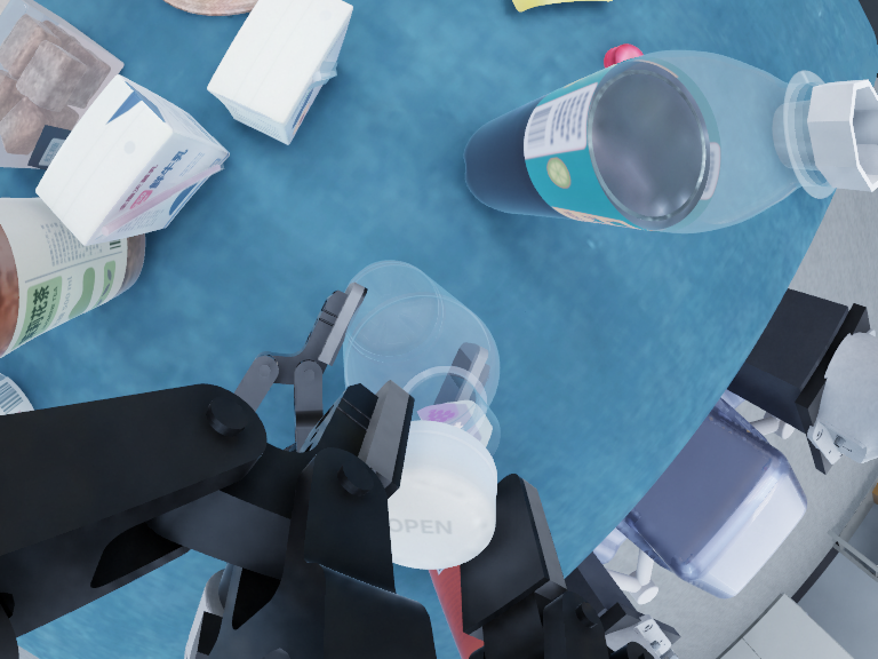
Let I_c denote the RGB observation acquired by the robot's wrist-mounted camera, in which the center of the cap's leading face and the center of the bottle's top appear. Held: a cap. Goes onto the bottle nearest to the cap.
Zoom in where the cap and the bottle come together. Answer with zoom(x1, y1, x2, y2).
zoom(200, 240, 530, 570)
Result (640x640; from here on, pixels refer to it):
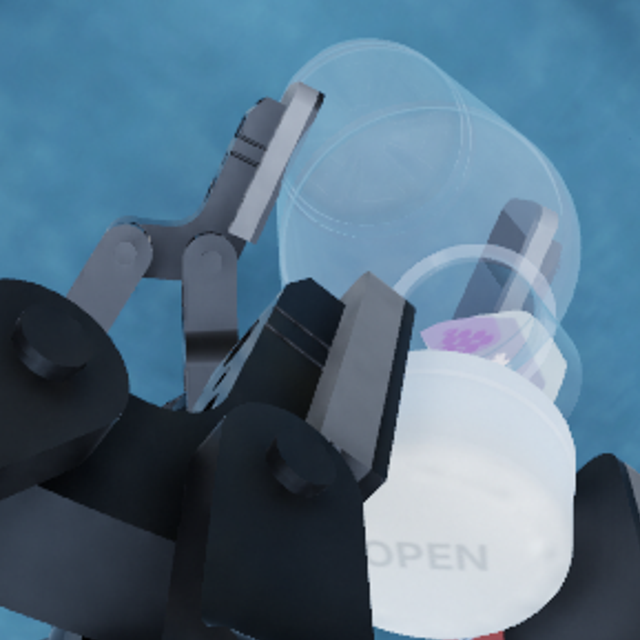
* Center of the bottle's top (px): (471, 333)
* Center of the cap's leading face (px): (442, 459)
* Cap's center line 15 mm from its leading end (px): (426, 543)
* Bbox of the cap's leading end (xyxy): [313, 348, 575, 550]
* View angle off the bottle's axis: 29.7 degrees
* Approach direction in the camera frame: [-0.22, -0.27, 0.94]
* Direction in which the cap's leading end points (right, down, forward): [0.10, -0.36, 0.93]
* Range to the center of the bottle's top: 14.3 cm
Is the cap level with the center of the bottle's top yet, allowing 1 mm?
No
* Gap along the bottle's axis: 35.4 mm
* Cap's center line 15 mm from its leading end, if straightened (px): (469, 533)
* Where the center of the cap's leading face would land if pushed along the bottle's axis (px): (398, 335)
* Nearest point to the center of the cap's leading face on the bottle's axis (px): (533, 453)
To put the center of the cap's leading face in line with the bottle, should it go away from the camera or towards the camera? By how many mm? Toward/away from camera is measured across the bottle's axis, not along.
Away, 5.1 mm
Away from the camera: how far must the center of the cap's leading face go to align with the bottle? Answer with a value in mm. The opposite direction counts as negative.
5.1
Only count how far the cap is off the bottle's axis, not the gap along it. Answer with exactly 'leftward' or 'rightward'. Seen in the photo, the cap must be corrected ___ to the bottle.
rightward
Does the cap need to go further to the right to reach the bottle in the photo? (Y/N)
Y
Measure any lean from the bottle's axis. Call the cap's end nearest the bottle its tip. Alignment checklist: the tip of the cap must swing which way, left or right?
left
